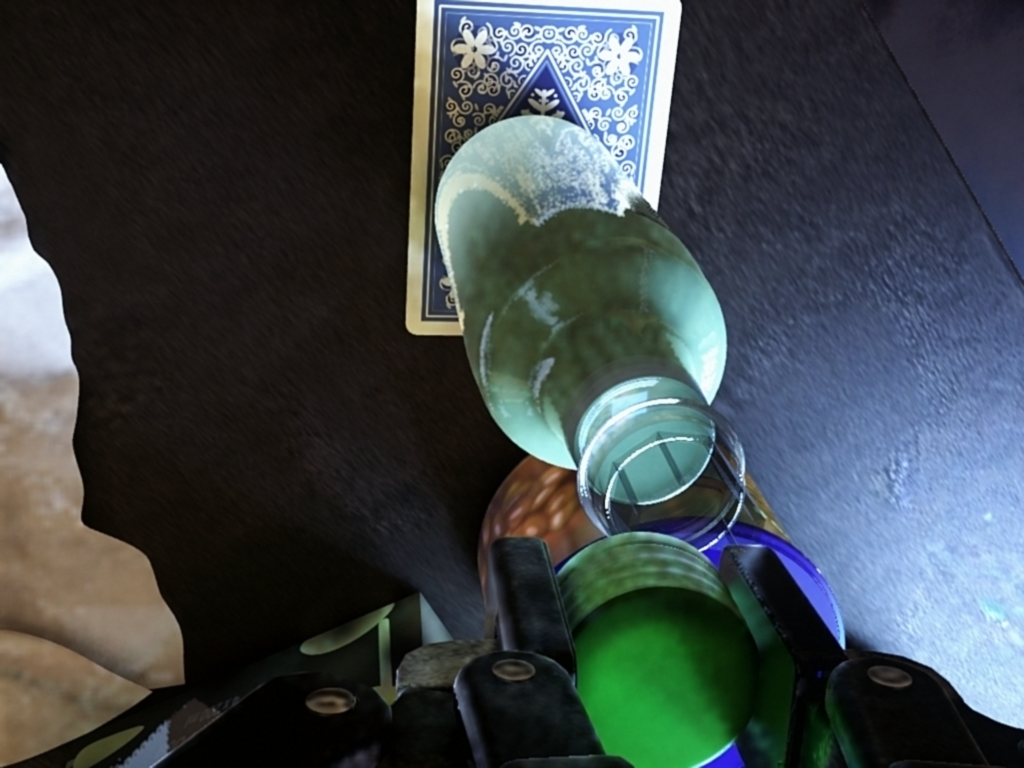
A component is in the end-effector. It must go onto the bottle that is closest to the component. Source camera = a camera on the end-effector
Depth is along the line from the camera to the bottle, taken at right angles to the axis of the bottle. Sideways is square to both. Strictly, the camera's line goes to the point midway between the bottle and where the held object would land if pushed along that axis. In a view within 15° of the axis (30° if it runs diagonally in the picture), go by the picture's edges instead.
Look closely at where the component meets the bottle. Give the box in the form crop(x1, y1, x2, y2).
crop(470, 308, 930, 768)
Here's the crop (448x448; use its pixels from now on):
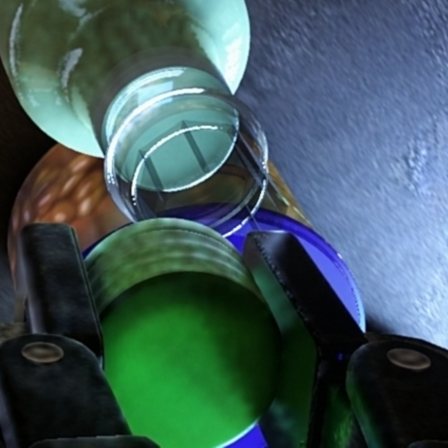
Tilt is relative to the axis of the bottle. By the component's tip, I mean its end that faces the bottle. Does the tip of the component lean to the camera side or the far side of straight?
It leans to the far side, by 12°.
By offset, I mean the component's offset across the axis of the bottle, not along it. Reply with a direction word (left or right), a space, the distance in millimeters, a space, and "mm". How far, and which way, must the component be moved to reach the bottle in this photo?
right 11.5 mm
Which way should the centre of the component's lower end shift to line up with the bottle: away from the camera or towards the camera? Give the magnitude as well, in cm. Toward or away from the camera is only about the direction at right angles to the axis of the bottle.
towards, 0.26 cm
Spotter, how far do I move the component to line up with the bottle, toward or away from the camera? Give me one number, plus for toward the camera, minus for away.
+2.6 mm
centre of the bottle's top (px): x=217, y=225
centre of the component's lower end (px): x=161, y=305
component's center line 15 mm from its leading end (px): x=179, y=357
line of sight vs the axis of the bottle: 36°
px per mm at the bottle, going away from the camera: 5.8
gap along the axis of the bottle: 0.83 cm
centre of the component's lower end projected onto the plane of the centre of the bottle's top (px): x=148, y=270
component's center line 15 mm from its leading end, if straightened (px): x=188, y=376
